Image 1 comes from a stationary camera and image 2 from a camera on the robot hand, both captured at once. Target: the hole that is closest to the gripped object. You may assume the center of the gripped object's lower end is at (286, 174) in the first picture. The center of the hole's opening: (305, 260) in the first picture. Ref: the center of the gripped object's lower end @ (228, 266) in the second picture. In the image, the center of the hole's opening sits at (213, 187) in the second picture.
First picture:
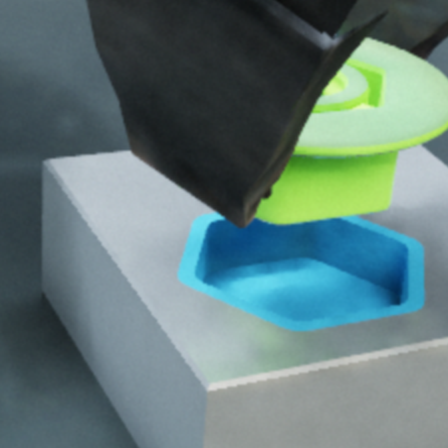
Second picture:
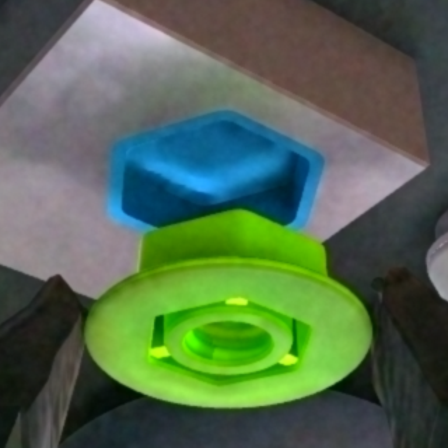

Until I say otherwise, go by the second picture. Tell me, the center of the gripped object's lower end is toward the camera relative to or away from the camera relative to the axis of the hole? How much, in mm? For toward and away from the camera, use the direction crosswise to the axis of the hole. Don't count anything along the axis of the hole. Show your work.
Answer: The second picture: leading end at (228, 266), hole at (213, 187)
The first picture: leading end at (286, 174), hole at (305, 260)
Let g be the gap along the axis, d the offset away from the second picture's camera, and s the offset to the right in the second picture
s ≈ 1.9 mm
In the second picture it looks 10.6 mm out along the axis: 0.79 g + 0.61 d = 10.6
In the first picture it looks -3.2 mm across the axis (right is positive): -0.91 d - 0.41 s = -3.2
Solving: g = 11.4 mm, d = 2.7 mm
=> Away, 2.7 mm
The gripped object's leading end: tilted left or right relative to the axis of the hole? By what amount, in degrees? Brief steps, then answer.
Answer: Leading end at (228, 266)
10 mm back along its center line: (228, 331)
If it were straight, that would be at (229, 331)
The difference has a component of 0.7 px left
At about 7.77 px/mm, that's 0.7 / 7.77 = 0.1 mm
Its rear end leans asin(0.1 / 10) = 1° that way, so its leading end points right
=> Right, 1 deg
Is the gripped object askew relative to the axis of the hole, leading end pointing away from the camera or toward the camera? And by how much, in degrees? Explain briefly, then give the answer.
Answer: Leading end at (228, 266)
10 mm back along its center line: (228, 331)
If it were straight, that would be at (229, 331)
The difference has a component of 0.4 px away from the camera
At about 4.01 px/mm, that's 0.4 / 4.01 = 0.1 mm
Its rear end leans asin(0.1 / 10) = 1° that way, so its leading end points toward the camera
=> Toward, 1 deg
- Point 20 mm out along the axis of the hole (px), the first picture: (322, 106)
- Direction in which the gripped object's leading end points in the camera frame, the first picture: [-0.12, 0.87, 0.47]
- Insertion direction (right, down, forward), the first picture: [-0.13, 0.87, 0.48]
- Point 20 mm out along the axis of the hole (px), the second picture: (213, 311)
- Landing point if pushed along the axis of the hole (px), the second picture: (227, 199)
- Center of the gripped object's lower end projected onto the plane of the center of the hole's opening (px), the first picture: (277, 260)
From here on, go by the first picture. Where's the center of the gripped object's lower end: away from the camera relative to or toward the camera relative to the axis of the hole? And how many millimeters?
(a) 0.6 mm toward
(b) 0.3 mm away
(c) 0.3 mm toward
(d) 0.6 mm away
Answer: a
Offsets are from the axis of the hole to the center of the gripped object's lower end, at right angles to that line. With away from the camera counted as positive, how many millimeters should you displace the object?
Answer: 0.6 mm
